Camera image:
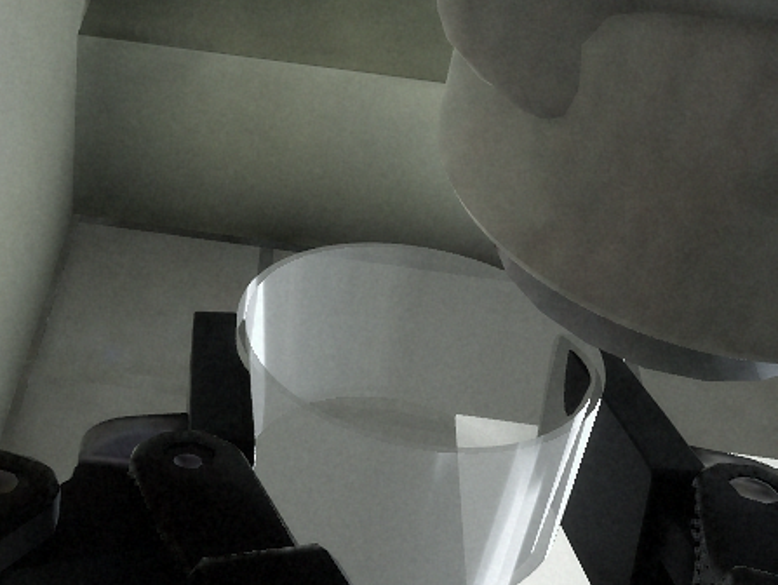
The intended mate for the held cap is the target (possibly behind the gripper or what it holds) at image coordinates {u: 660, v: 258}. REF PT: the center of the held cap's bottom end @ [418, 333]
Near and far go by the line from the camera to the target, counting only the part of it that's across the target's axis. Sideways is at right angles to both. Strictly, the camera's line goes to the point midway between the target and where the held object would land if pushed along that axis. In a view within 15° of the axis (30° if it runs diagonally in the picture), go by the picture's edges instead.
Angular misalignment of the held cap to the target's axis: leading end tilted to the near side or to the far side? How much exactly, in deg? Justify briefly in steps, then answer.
Leading end at [418, 333]
20 mm back along its center line: [396, 458]
If it were straight, that would be at [390, 439]
The difference has a component of 17.1 px to the near side
At about 5.56 px/mm, that's 17.1 / 5.56 = 3.1 mm
Its back end leans asin(3.1 / 20) = 9° that way, so its leading end points to the far side
=> far side, 9 deg
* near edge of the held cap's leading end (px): [365, 436]
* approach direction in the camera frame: [0.10, -0.80, -0.60]
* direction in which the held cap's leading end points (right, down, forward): [0.08, -0.89, -0.45]
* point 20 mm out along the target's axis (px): [612, 376]
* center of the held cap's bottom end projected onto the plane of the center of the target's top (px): [443, 236]
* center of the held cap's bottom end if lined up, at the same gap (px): [622, 353]
